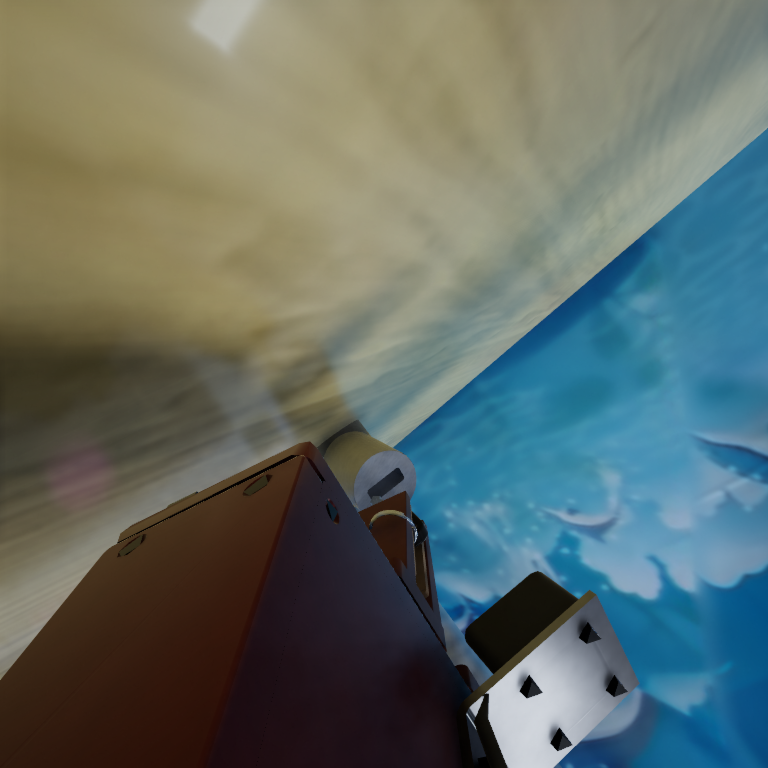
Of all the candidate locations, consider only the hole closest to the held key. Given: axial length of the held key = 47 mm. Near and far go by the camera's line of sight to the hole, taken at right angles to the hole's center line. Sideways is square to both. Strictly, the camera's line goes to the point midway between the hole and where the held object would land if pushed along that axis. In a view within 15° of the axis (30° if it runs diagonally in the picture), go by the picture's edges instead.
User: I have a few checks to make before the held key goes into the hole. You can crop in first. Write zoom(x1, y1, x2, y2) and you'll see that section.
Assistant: zoom(300, 440, 430, 570)
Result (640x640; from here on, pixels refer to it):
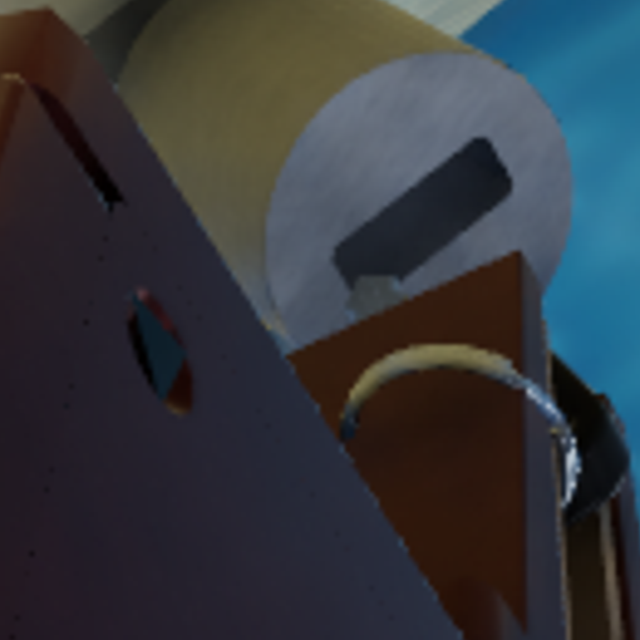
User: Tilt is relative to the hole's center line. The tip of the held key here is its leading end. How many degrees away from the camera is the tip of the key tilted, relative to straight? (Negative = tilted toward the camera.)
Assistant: 8°
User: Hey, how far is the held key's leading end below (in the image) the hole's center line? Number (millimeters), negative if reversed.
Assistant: 7.3
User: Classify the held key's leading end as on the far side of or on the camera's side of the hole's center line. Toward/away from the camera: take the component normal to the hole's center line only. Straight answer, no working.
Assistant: Camera's side
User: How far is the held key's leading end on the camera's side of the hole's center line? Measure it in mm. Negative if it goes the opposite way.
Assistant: 3.1
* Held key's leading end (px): (363, 282)
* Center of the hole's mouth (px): (423, 220)
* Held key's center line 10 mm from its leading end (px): (391, 331)
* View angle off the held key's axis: 27°
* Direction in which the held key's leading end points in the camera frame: [-0.25, -0.19, 0.95]
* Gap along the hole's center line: 2.6 mm
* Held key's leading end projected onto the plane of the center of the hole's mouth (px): (350, 273)
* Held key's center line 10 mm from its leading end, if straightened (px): (416, 322)
